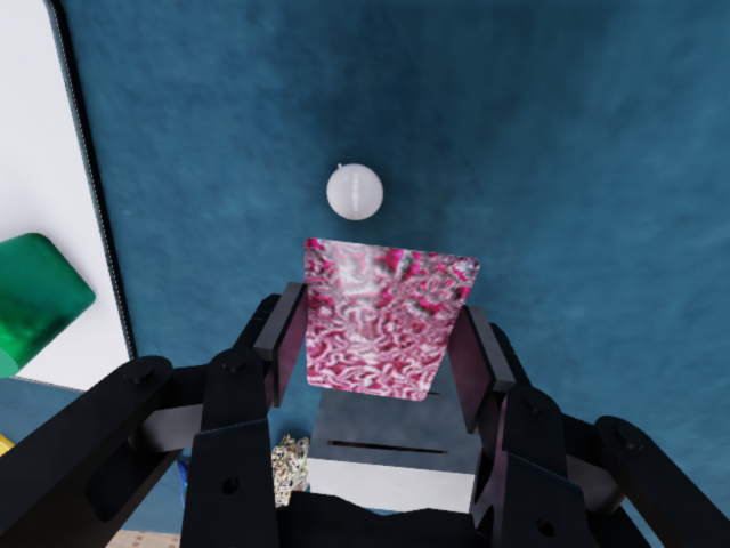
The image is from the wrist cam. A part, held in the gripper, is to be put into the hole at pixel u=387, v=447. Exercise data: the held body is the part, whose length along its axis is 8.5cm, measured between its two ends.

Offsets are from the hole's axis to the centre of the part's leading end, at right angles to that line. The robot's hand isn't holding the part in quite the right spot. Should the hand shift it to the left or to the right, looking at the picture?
It should shift it to the right.
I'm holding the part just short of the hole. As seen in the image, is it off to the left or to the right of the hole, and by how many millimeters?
To the left, 12.5 mm
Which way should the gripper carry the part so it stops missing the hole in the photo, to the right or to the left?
It should carry it to the right.
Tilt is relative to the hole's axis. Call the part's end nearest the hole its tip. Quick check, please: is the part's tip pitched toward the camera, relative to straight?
No
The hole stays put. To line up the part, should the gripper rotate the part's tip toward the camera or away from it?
Rotate the tip 7° toward the camera.
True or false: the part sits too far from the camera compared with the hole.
True
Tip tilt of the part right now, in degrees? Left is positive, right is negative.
+6°
